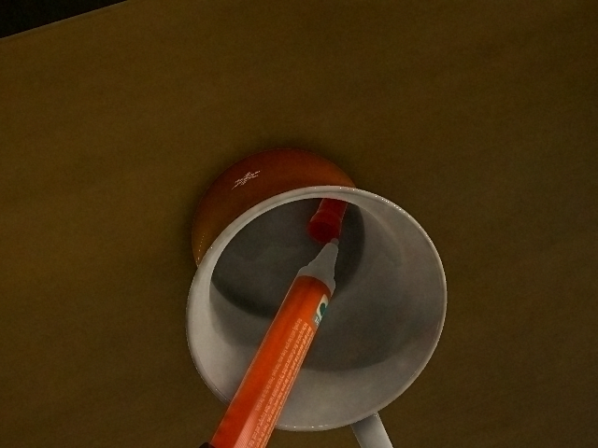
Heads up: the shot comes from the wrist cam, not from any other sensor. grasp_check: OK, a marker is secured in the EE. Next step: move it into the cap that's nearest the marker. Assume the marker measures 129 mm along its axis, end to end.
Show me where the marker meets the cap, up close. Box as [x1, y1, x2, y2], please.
[300, 200, 400, 300]
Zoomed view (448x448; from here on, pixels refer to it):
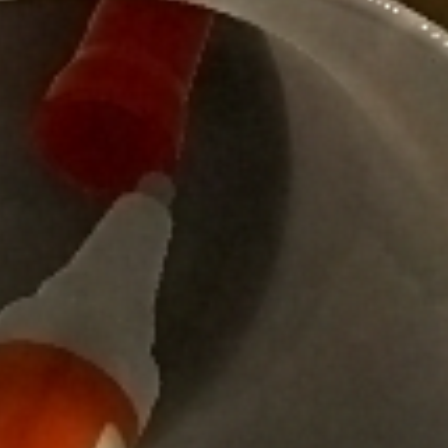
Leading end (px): (159, 181)
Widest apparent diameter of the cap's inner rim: 124 px
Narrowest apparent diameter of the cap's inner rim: 83 px
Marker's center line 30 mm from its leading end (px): (55, 401)
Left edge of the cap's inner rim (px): (45, 122)
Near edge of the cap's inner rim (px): (118, 105)
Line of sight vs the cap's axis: 48°
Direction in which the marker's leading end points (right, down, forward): [0.37, -0.64, 0.67]
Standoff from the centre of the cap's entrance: 4.4 mm
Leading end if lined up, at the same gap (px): (91, 175)
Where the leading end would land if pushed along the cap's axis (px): (171, 150)

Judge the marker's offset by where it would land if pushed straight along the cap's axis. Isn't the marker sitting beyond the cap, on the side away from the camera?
No

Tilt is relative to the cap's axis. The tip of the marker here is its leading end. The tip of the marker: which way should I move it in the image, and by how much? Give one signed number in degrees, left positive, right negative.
4°

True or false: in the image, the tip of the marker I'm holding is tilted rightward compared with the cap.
True

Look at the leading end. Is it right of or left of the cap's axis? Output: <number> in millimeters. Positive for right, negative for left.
6.6
